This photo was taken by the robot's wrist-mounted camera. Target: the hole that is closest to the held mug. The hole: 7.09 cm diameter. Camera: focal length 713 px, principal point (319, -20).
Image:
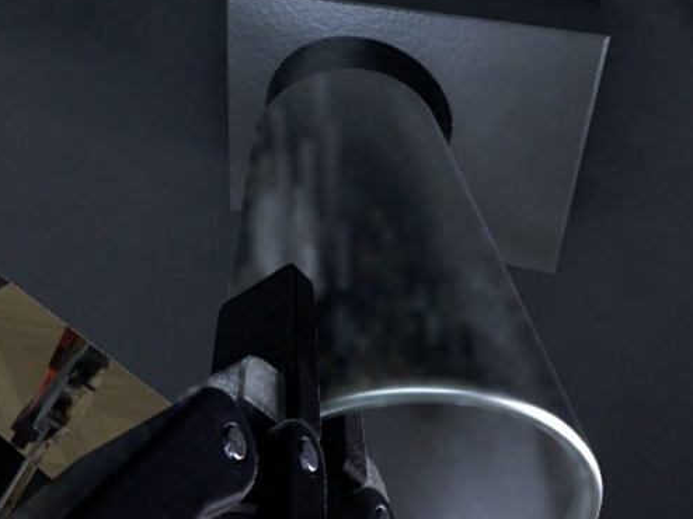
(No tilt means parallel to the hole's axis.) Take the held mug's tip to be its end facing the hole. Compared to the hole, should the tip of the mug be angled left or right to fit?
Right.
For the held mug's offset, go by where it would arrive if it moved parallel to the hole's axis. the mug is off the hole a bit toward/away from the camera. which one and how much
away, 5.7 mm
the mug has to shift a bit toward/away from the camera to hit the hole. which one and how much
toward, 5.7 mm
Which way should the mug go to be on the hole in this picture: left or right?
right
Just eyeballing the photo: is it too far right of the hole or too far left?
It's too far left.
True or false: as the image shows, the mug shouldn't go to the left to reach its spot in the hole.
True
